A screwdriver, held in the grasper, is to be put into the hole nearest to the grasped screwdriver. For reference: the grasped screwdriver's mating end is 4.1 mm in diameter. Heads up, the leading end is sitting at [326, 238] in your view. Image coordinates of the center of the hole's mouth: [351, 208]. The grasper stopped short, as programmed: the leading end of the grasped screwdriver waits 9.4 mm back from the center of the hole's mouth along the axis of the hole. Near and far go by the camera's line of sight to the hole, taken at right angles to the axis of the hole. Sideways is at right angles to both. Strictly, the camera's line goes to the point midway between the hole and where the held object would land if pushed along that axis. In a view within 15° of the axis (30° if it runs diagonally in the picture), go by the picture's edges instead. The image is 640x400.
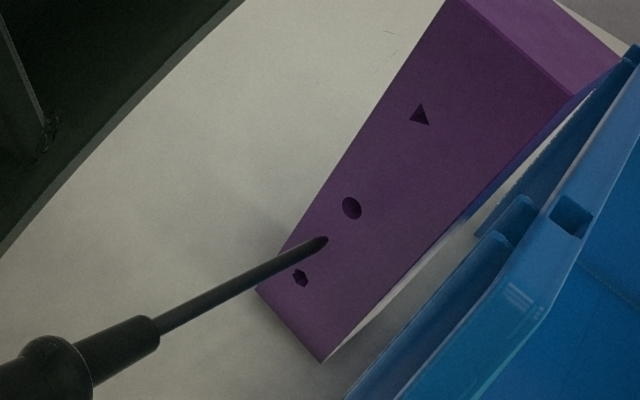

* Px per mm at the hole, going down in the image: 3.5
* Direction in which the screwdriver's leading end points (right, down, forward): [0.57, -0.25, 0.78]
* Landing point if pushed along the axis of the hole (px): [346, 225]
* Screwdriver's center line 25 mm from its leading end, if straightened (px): [267, 278]
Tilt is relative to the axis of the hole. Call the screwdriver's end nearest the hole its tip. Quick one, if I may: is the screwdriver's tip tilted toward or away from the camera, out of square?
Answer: Away
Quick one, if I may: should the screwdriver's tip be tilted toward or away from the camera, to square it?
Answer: Toward
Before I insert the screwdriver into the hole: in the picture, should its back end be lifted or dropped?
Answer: Dropped
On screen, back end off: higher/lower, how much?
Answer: Higher, 4°
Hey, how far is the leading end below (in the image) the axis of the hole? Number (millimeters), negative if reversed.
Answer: 3.4
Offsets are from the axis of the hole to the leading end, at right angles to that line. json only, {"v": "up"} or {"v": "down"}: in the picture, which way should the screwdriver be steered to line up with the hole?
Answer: {"v": "up"}
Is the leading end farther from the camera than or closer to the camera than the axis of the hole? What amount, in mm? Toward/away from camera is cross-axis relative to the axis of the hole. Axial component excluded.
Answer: 5.7 mm farther
